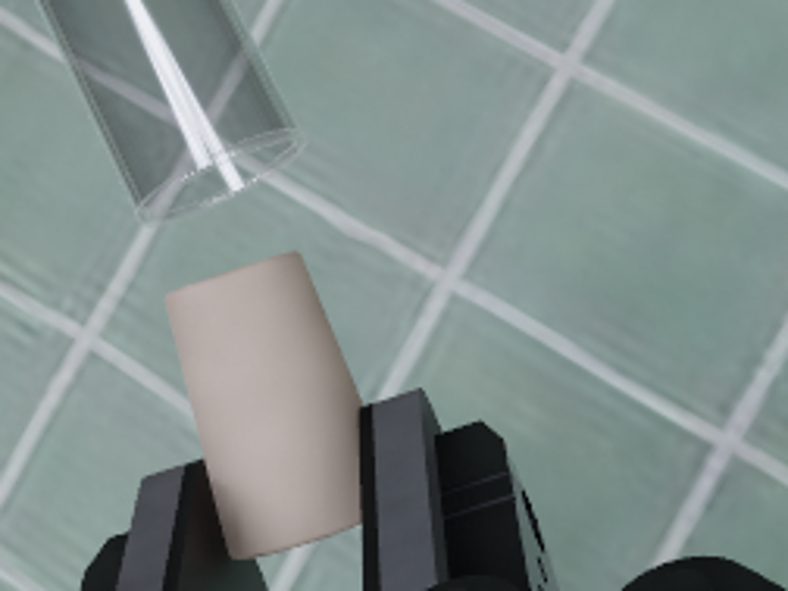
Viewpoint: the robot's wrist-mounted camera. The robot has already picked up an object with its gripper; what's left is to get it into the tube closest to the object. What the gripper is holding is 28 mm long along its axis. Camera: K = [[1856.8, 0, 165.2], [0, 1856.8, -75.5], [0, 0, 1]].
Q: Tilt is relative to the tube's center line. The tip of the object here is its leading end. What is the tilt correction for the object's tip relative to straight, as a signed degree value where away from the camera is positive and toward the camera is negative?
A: +7°
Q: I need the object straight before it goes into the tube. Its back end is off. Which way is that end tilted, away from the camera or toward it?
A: Away from the camera.
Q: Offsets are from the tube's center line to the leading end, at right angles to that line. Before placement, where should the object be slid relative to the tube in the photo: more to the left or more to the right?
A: It should be slid more to the right.
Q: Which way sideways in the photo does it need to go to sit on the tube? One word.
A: right
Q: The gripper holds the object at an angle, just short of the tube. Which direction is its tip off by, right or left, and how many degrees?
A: Right, 8 degrees
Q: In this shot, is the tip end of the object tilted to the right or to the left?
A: It's tilted to the right.
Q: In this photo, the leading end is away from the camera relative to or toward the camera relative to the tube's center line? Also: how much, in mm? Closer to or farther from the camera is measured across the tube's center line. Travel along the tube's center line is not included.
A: away, 7.9 mm
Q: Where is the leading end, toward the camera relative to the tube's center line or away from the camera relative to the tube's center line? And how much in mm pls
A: away, 7.9 mm
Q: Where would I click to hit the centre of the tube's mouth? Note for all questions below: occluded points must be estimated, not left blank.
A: [224, 183]
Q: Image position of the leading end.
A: [231, 272]
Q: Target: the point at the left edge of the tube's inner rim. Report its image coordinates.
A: [150, 220]
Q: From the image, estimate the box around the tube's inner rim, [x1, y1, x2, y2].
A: [150, 143, 297, 223]
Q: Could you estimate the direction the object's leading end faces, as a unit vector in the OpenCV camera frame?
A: [-0.31, -0.93, 0.21]
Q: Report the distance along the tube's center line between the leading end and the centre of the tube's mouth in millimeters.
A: 7.3 mm
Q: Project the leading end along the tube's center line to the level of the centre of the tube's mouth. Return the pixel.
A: [201, 211]
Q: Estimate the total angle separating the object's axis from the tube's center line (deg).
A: 11°
